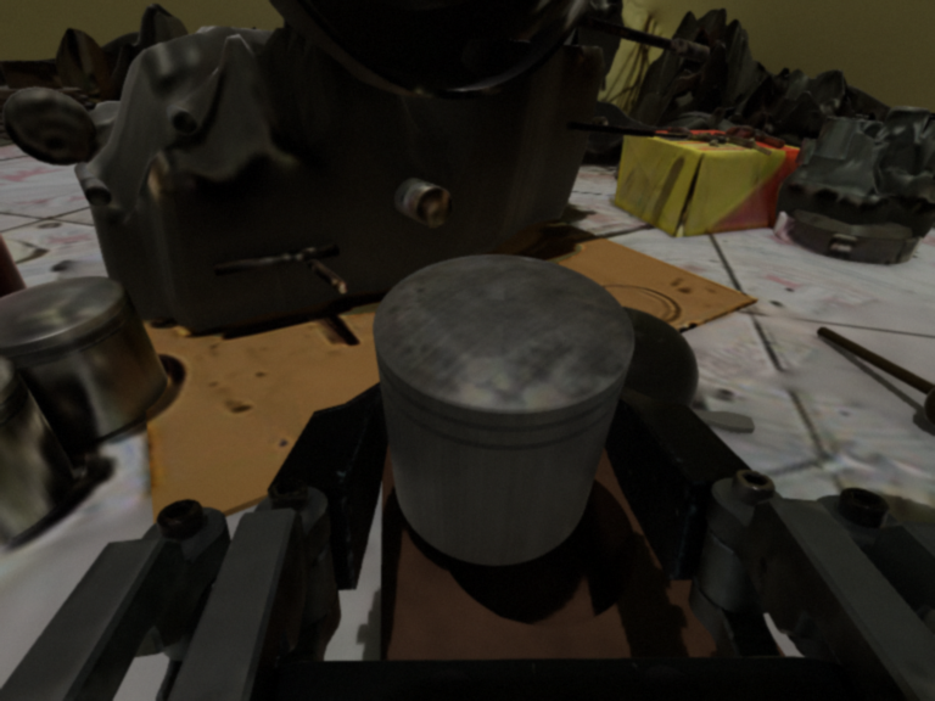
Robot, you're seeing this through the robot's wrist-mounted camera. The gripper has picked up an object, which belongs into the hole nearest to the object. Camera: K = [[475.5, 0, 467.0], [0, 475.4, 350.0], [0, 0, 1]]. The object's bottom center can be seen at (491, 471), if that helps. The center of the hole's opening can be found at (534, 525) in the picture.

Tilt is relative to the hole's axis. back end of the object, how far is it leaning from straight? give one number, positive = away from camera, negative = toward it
-8°
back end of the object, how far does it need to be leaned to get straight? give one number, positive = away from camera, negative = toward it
+8°
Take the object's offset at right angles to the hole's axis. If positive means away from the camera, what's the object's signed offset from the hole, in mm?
+6 mm
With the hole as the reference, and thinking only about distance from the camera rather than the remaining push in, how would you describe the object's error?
Further from the camera than the target
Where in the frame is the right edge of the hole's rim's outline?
(637, 543)
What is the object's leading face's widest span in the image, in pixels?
193
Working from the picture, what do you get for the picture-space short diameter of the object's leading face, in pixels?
162
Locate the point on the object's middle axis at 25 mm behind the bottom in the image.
(495, 410)
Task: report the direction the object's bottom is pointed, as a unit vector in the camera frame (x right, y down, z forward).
[-0.01, 0.77, 0.64]
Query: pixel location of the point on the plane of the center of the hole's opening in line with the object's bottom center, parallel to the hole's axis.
(488, 500)
